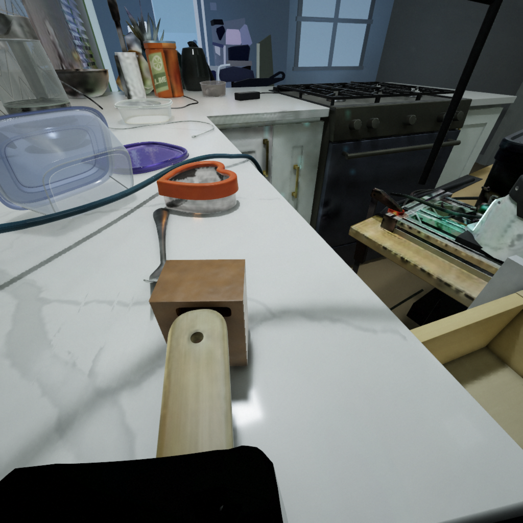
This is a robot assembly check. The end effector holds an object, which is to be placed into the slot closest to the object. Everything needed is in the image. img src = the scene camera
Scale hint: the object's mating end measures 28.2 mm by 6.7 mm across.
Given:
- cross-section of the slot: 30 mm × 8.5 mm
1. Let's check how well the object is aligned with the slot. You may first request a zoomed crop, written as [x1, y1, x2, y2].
[110, 260, 280, 430]
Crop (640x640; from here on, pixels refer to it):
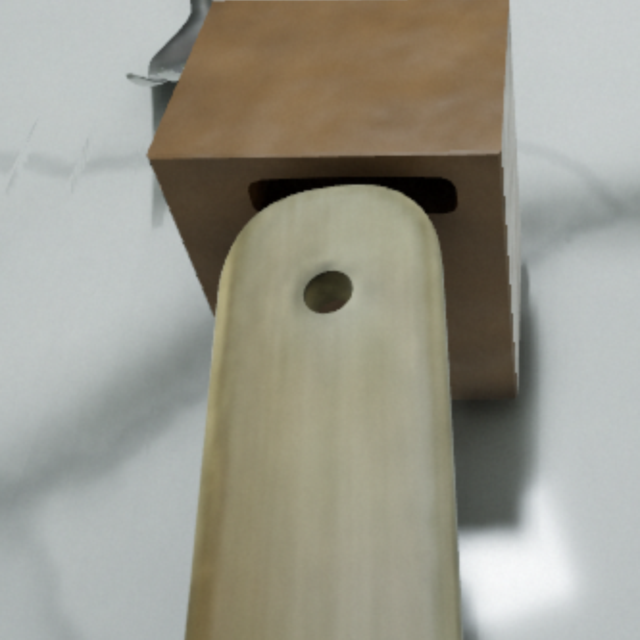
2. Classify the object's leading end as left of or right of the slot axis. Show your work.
Leading end at x=334, y=195, slot at x=353, y=196
Gap along the axis ≈ 2.9 mm
Pushed straight in, it lands at x=338, y=179
Its miss has a component of 18.4 px left
Scale that way ≈ 7.06 px/mm
Offset = 18.4 / 7.06 = 2.6 mm
Answer: left
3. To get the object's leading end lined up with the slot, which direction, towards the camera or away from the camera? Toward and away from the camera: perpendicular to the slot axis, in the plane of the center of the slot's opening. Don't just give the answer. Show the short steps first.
Leading end at x=334, y=195, slot at x=353, y=196
Gap along the axis ≈ 2.9 mm
Pushed straight in, it lands at x=338, y=179
Its miss has a component of 13.9 px towards the camera
Scale that way ≈ 4.48 px/mm
Offset = 13.9 / 4.48 = 3.1 mm
Answer: away
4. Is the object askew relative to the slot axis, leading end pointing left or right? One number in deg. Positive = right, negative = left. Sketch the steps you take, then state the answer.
Leading end at x=334, y=195
50 mm back along its center line: x=324, y=584
If it were straight, that would be at x=248, y=588
The difference has a component of 74.5 px right
At about 10.14 px/mm, that's 74.5 / 10.14 = 7.3 mm
Its tail end leans asin(7.3 / 50) = 8° that way, so its leading end points left
Answer: -8
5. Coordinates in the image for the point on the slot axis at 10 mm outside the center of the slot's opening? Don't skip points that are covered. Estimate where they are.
x=342, y=253
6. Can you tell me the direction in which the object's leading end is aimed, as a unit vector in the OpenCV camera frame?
[-0.17, -0.64, 0.75]
